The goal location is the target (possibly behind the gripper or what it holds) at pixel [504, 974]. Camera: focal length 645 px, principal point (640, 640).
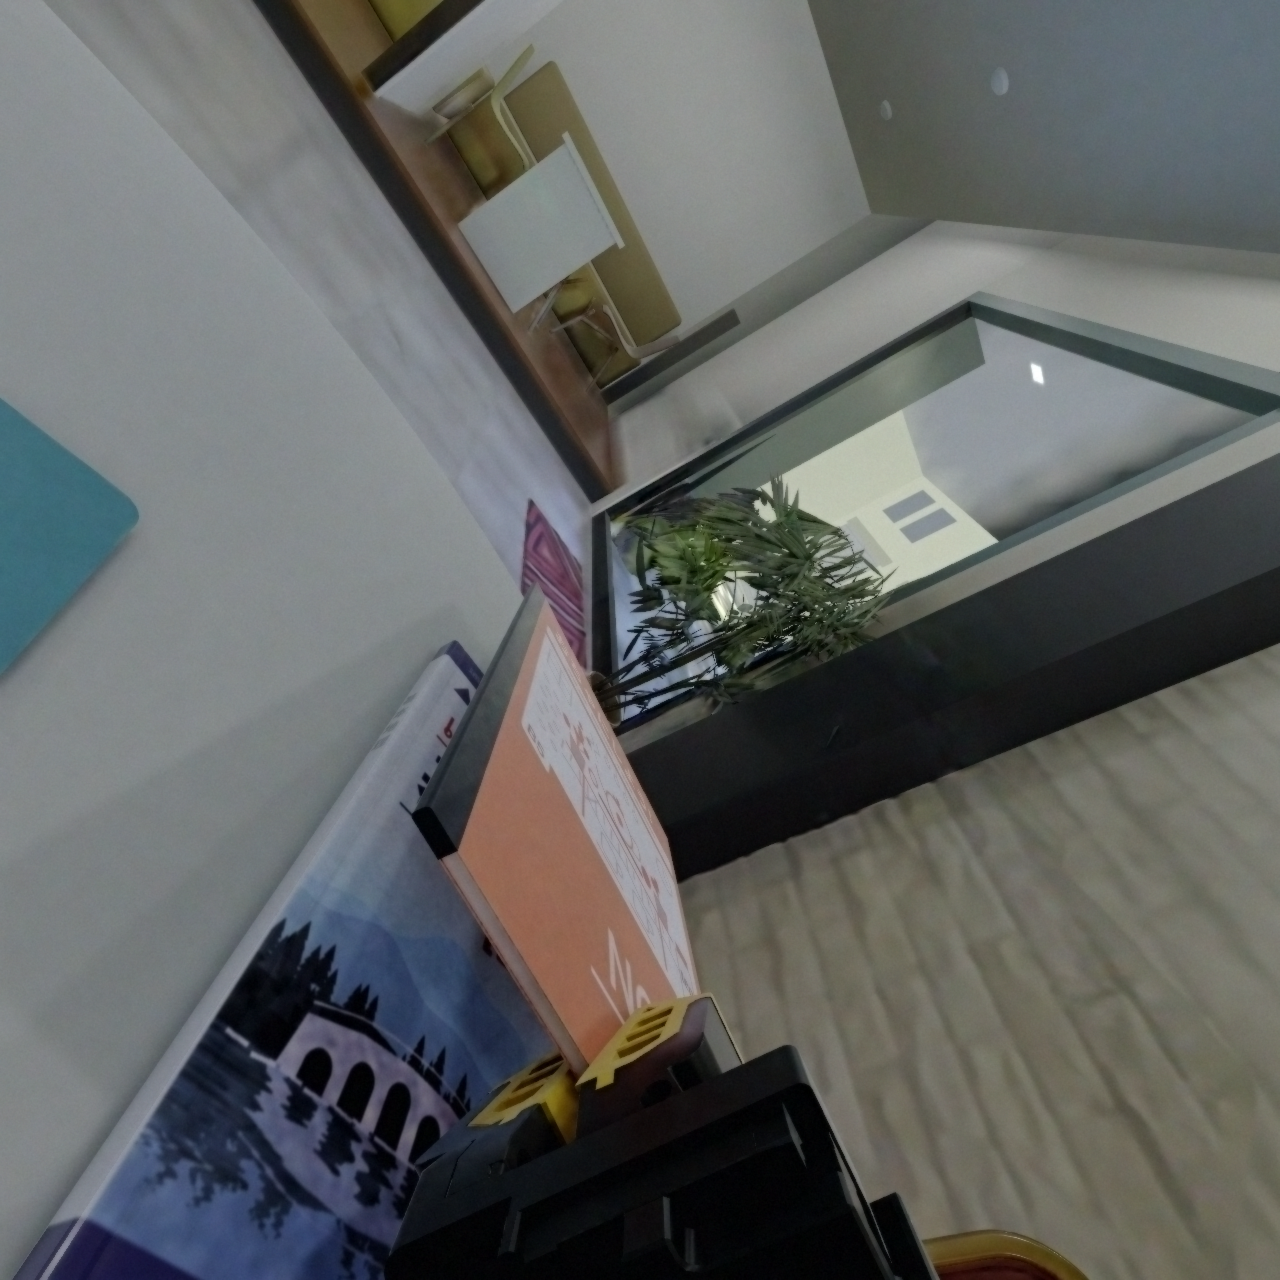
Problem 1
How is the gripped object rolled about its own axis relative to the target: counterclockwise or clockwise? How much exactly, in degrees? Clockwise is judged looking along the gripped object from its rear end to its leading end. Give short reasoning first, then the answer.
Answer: Across its leading end, its midline runs from (500, 639) to (692, 997)
Matched to the target, that would run from (497, 650) to (687, 974)
So it's rolled about 8° clockwise
Final answer: Clockwise, 8°
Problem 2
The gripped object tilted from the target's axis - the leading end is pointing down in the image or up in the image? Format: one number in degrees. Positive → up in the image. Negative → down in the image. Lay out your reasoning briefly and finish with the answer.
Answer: Leading end at (605, 834)
10 mm back along its center line: (627, 824)
If it were straight, that would be at (626, 825)
The difference has a component of 0.9 px up in the image
At about 2.54 px/mm, that's 0.9 / 2.54 = 0.4 mm
Its rear end leans asin(0.4 / 10) = 2° that way, so its leading end points down in the image
Final answer: -2
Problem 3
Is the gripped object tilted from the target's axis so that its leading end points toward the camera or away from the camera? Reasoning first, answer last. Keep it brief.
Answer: If it were straight, the gripped object would be seen about 66° from end-on
It's seen about 78° from end-on
Its rear end leans 78 - 66 = 12° away from the camera, so its leading end points toward the camera
Final answer: Toward
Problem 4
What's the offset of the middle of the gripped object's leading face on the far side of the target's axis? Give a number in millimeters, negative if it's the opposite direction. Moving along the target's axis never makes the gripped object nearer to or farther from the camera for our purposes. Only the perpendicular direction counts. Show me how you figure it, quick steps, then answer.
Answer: Leading end at (605, 834), target at (504, 974)
Gap along the axis ≈ 52.3 mm
Pushed straight on, it lands at (501, 878)
Its miss has a component of 23.6 px away from the camera
Scale that way ≈ 1.46 px/mm
Offset = 23.6 / 1.46 = 16.2 mm
Final answer: 16.2
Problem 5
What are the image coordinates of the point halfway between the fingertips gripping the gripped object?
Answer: (636, 1039)
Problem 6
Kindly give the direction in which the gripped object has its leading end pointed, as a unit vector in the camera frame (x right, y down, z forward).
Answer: [-0.91, 0.42, 0.04]
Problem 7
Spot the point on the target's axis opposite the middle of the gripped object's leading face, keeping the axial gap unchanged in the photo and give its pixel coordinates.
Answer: (619, 930)
